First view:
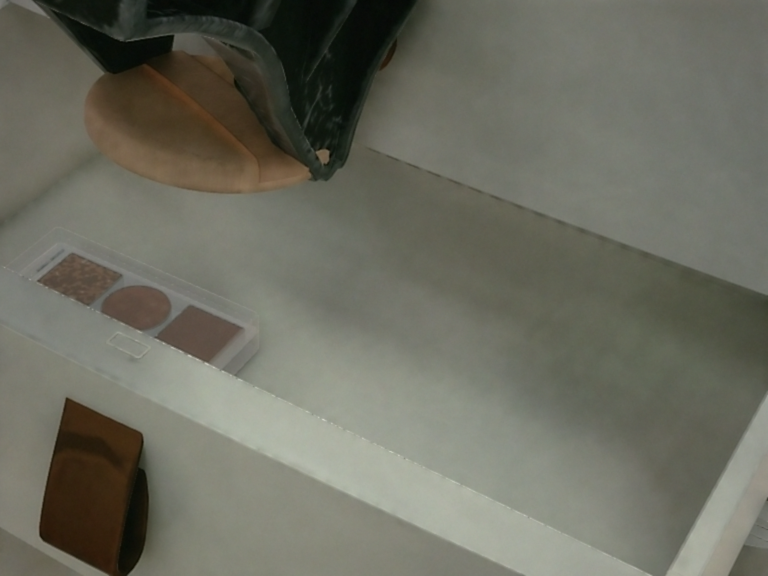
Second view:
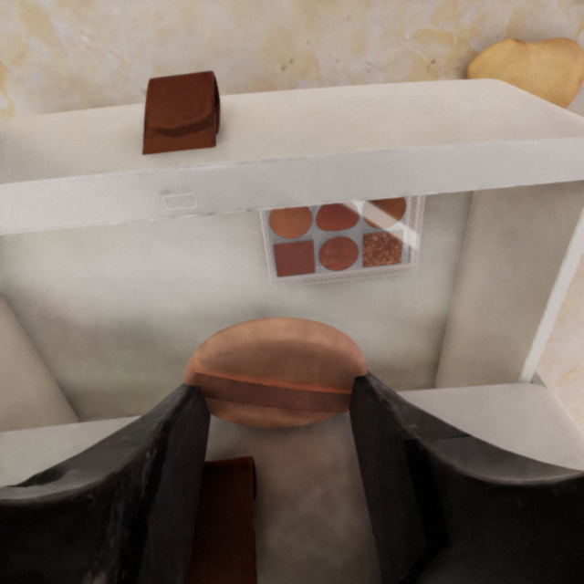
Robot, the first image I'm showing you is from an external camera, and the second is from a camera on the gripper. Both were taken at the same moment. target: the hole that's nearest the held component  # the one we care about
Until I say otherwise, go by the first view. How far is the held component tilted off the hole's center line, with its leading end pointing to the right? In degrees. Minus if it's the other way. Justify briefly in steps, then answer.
Leading end at [209, 137]
10 mm back along its center line: [213, 98]
If it were straight, that would be at [208, 101]
The difference has a component of 5.7 px to the right
At about 4.41 px/mm, that's 5.7 / 4.41 = 1.3 mm
Its rear end leans asin(1.3 / 10) = 7° that way, so its leading end points to the left
Final answer: -7
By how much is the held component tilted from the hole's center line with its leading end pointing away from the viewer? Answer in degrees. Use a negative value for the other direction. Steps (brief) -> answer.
If it were straight, the held component would be seen about 55° from end-on
It's seen about 63° from end-on
Its rear end leans 63 - 55 = 8° away from the viewer, so its leading end points toward the viewer
Final answer: -8
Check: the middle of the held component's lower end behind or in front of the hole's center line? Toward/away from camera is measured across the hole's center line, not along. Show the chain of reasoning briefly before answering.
The first view: leading end at [209, 137], hole at [261, 229]
The second view: leading end at [278, 367], hole at [213, 329]
Let g be the gap along the axis, d the offset away from the first view's camera, and s the offset to the right in the first view
s ≈ -11.5 mm
In the first view it looks 21.3 mm out along the axis: 0.78 g + 0.62 d + 0.01 s = 21.3
In the second view it looks 22.6 mm across the axis (right is positive): 0.78 d - 0.62 s = 22.6
Solving: g = 11.7 mm, d = 19.8 mm
Final answer: behind
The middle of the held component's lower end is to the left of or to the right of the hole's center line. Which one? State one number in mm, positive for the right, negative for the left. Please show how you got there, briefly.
Leading end at [209, 137], hole at [261, 229]
Gap along the axis ≈ 11.8 mm
Pushed straight in, it lands at [210, 178]
Its miss has a component of 49.4 px to the left
Scale that way ≈ 4.31 px/mm
Offset = 49.4 / 4.31 = 11.5 mm
Final answer: -11.5
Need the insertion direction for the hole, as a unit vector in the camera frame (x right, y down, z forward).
[-0.05, 0.76, 0.65]
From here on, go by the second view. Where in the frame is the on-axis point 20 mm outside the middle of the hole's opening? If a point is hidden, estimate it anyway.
[207, 373]
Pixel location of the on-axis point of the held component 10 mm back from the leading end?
[279, 394]
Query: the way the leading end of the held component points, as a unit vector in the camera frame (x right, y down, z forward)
[-0.05, -0.75, 0.66]
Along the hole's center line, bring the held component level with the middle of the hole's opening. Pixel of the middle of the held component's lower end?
[276, 342]
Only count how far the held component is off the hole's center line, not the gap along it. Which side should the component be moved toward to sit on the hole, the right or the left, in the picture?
left
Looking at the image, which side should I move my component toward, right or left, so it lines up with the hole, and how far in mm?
Left, 22.1 mm
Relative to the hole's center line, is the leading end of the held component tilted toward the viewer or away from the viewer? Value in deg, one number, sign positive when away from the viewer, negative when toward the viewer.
-11
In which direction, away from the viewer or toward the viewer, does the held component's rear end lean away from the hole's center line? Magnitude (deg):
11 deg away
